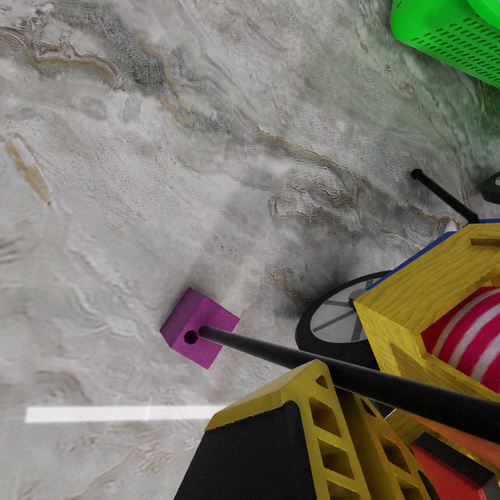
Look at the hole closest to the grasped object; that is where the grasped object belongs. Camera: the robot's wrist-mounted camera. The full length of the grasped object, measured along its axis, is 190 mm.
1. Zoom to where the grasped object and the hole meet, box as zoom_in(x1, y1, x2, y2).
zoom_in(150, 270, 250, 370)
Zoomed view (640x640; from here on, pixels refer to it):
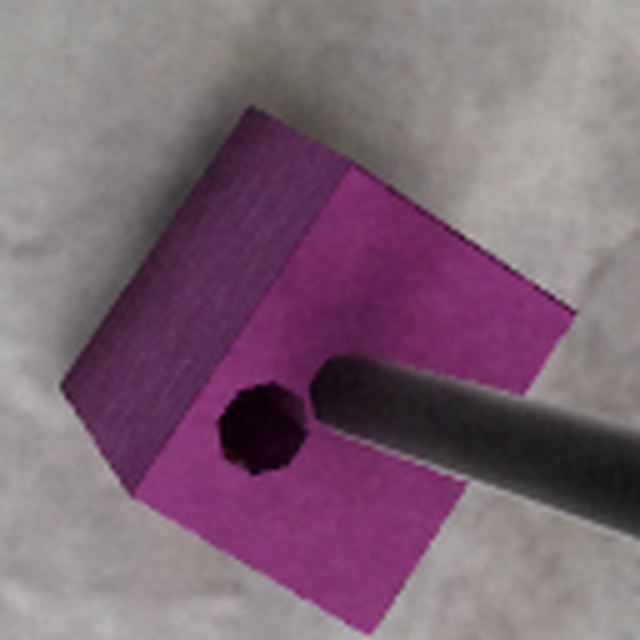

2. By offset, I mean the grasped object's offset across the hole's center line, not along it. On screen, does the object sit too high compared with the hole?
Yes

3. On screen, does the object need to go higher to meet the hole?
No

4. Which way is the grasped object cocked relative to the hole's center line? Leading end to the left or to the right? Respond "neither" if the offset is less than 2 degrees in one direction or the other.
Left

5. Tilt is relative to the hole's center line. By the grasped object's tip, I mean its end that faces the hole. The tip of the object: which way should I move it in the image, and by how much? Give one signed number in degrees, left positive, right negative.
-4°

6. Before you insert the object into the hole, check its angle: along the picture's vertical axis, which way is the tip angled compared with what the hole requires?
Down

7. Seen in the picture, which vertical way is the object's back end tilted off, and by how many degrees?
Up, 7°

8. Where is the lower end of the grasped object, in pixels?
(340, 391)

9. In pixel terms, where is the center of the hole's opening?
(263, 428)

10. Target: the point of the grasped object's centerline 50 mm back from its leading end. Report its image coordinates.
(535, 452)

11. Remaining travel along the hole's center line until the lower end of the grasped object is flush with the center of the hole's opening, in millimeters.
3.1 mm

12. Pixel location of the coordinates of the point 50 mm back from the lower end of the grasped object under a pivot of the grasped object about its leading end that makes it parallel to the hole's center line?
(495, 530)

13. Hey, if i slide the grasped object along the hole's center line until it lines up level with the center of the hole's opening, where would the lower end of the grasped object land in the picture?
(333, 384)
